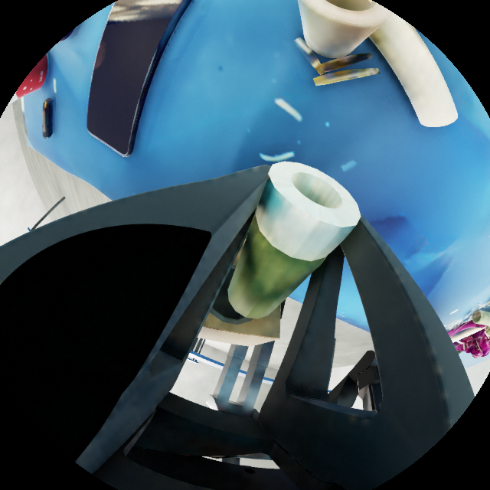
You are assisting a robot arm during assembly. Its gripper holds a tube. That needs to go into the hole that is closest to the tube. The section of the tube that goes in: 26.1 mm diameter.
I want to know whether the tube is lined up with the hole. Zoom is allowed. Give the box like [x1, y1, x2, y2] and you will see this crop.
[140, 150, 400, 410]
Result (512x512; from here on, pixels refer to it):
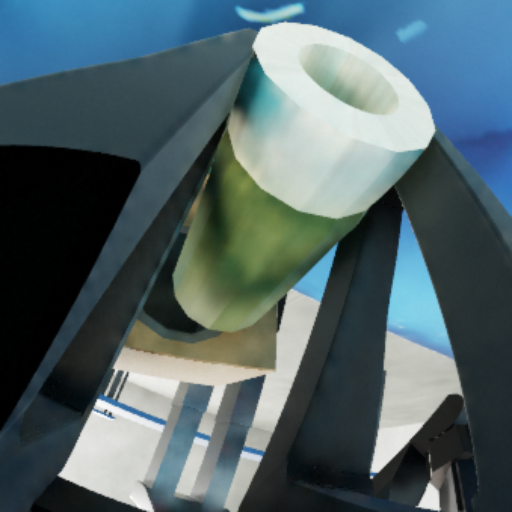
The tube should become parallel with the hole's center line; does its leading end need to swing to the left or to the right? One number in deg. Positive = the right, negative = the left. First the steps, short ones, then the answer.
Leading end at x=222, y=284
50 mm back along its center line: x=307, y=148
If it were straight, that would be at x=346, y=170
The difference has a component of 34.5 px to the left
At about 5.38 px/mm, that's 34.5 / 5.38 = 6.4 mm
Its rear end leans asin(6.4 / 50) = 7° that way, so its leading end points to the right
=> -7
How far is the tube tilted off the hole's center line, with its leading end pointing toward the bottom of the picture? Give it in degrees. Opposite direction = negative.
+3
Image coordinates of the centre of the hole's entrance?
x=185, y=280
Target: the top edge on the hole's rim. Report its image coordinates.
x=186, y=233
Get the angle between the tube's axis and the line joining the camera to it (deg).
29 degrees
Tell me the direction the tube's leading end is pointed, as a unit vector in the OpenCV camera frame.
[-0.23, 0.61, 0.76]
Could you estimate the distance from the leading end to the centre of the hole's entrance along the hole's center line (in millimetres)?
2.2 mm
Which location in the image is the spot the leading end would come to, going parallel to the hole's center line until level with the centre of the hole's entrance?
x=219, y=286
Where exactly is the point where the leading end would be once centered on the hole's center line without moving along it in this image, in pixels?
x=188, y=277
